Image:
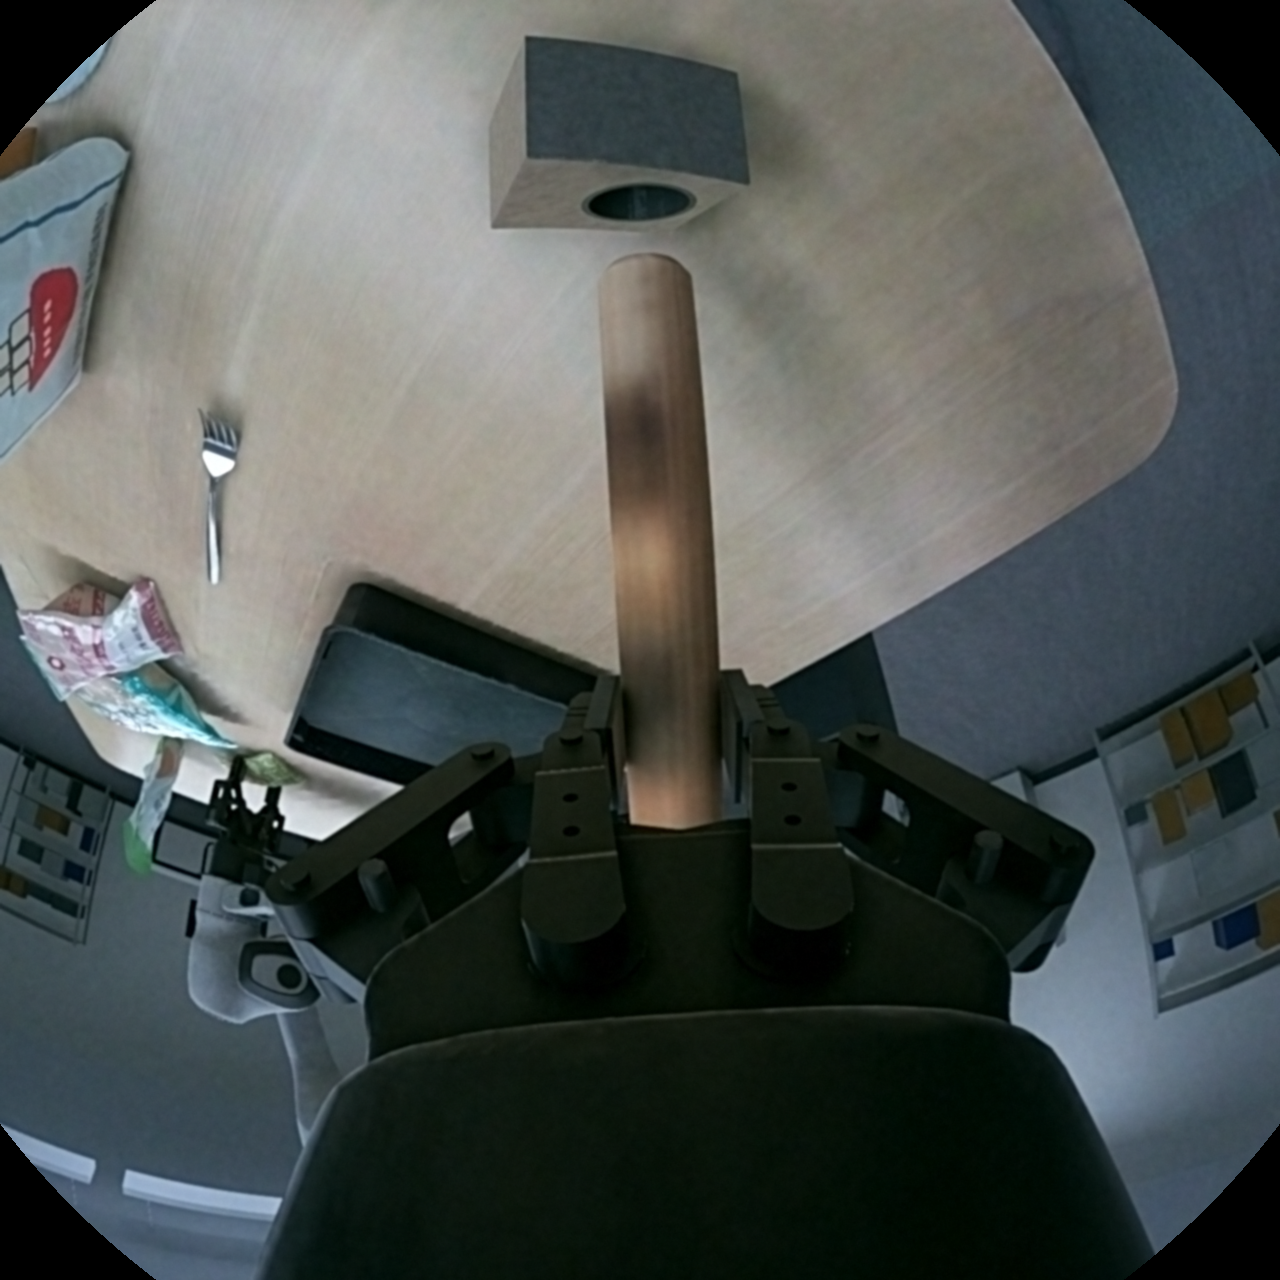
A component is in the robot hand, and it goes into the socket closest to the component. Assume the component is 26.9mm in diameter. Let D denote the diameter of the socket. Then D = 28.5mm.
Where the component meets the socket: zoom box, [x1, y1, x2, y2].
[340, 80, 850, 590]
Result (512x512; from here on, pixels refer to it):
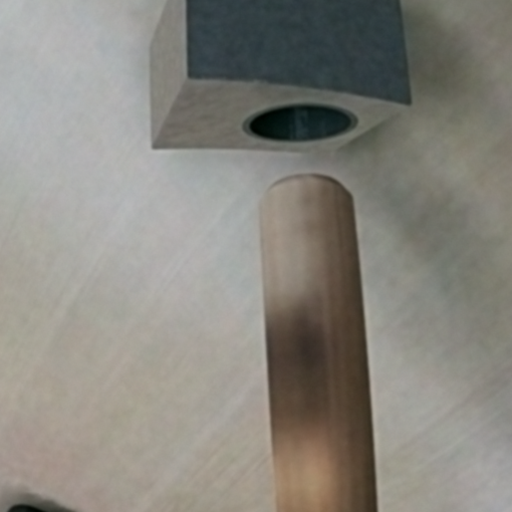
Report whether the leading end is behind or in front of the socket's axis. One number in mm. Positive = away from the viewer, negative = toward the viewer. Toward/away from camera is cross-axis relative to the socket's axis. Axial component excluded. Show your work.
Leading end at [305, 192], socket at [300, 124]
Gap along the axis ≈ 20.6 mm
Pushed straight in, it lands at [301, 130]
Its miss has a component of 5.9 px away from the viewer
Scale that way ≈ 1.17 px/mm
Offset = 5.9 / 1.17 = 5.0 mm
=> +5.0
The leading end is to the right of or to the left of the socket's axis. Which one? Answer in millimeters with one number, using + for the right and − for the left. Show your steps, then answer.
Leading end at [305, 192], socket at [300, 124]
Gap along the axis ≈ 20.6 mm
Pushed straight in, it lands at [301, 130]
Its miss has a component of 0.8 px to the right
Scale that way ≈ 3.54 px/mm
Offset = 0.8 / 3.54 = 0.2 mm
=> +0.2
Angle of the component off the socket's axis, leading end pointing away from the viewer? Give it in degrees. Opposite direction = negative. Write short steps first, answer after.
If it were straight, the component would be seen about 75° from end-on
It's seen about 60° from end-on
Its tail end leans 75 - 60 = 15° toward the viewer, so its leading end points away from the viewer
=> +15
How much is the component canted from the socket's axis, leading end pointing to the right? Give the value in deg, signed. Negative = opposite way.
-1
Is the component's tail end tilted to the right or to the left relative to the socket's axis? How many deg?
right, 1 deg
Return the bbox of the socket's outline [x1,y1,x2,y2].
[248, 105, 351, 140]
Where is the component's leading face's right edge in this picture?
[347, 190]
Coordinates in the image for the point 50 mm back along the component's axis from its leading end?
[317, 353]
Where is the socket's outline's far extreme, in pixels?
[301, 140]
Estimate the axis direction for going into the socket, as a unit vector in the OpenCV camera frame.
[-0.05, -0.92, -0.39]
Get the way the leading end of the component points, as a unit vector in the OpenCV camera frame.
[-0.06, -0.99, -0.13]
